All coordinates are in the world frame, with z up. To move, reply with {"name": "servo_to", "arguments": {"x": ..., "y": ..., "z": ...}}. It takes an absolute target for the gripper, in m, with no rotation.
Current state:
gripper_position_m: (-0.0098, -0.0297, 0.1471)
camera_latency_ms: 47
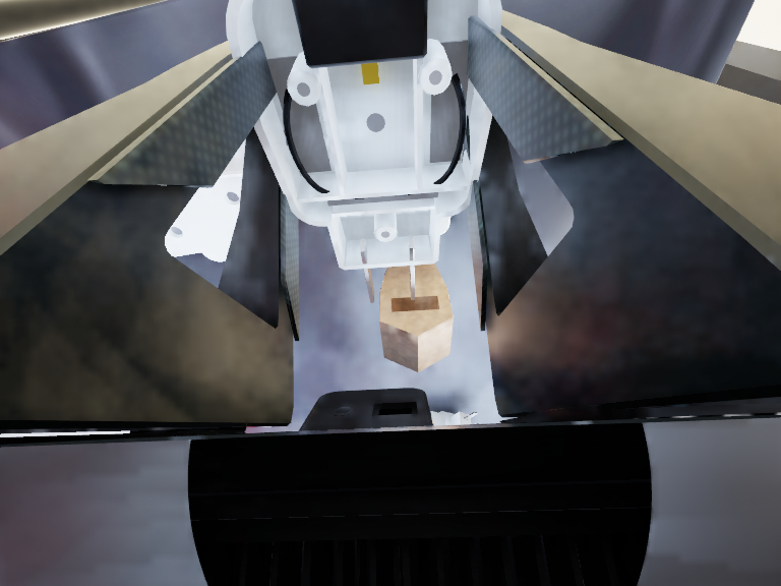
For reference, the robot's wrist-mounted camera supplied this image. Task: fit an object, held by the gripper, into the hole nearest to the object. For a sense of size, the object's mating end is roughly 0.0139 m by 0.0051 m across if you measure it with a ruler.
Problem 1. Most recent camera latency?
47 ms
